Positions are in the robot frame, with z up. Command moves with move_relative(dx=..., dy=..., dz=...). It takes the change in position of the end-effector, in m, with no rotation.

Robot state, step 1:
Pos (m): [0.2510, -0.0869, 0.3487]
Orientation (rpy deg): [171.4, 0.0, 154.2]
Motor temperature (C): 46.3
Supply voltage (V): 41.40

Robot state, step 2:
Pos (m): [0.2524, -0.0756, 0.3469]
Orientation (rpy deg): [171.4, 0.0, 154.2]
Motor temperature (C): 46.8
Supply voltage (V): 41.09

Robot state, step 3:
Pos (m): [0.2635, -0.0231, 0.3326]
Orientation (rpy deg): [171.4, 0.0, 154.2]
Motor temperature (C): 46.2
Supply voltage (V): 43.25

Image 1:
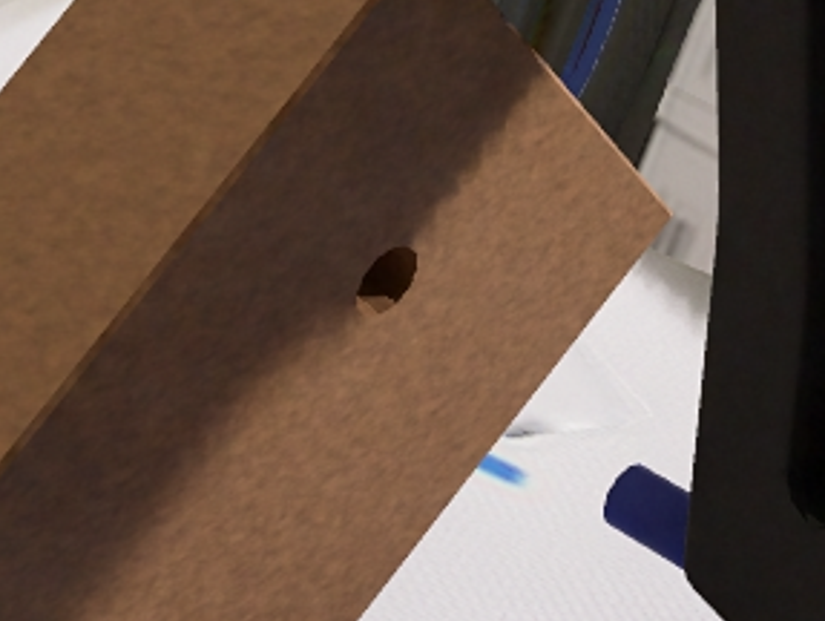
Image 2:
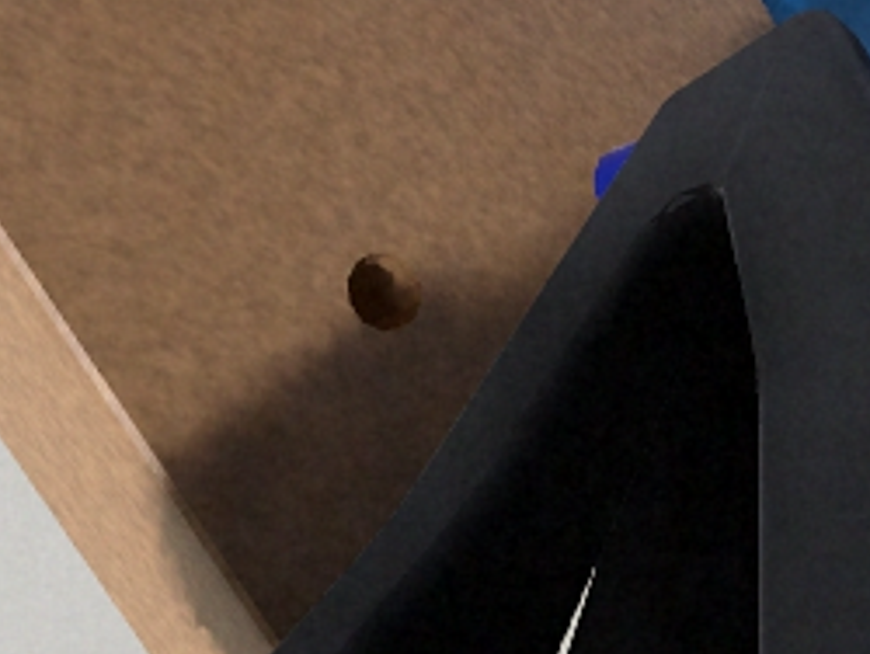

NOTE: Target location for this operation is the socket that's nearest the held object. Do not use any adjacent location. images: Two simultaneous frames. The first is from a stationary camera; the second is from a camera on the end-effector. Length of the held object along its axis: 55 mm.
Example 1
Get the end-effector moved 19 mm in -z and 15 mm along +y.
move_relative(dx=0.0000, dy=0.0150, dz=-0.0190)
